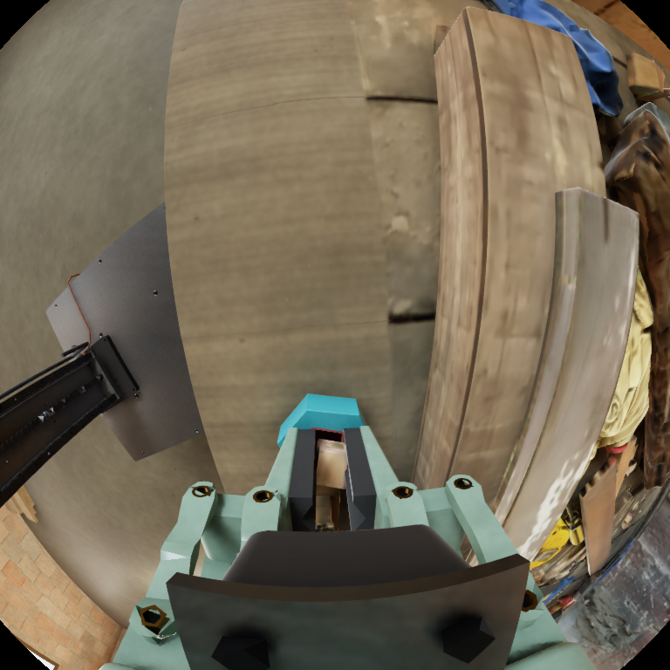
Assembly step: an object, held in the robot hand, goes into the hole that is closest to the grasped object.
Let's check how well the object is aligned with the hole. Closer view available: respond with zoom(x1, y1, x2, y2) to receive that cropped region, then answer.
zoom(270, 390, 370, 490)
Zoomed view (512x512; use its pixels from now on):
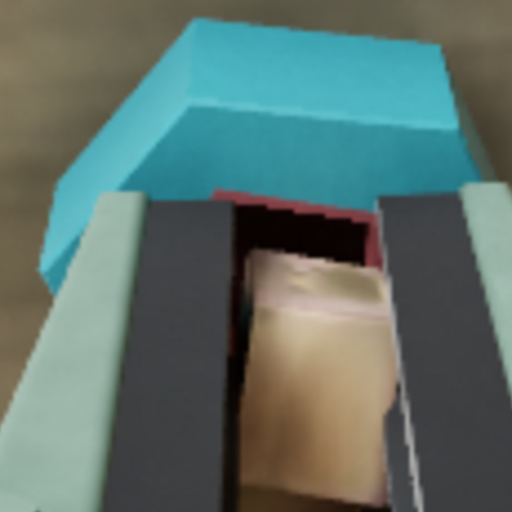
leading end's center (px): (313, 349)
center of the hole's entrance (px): (294, 302)
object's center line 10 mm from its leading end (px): (315, 397)
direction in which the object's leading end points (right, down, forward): [-0.04, -0.05, 1.00]
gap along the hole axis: 3 mm
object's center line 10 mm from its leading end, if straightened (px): (316, 416)
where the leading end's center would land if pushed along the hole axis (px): (312, 334)
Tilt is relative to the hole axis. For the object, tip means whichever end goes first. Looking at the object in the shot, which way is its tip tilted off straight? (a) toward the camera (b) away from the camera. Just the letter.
b
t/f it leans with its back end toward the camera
true
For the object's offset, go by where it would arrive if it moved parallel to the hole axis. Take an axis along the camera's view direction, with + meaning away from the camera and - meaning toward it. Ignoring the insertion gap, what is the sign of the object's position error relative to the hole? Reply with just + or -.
+
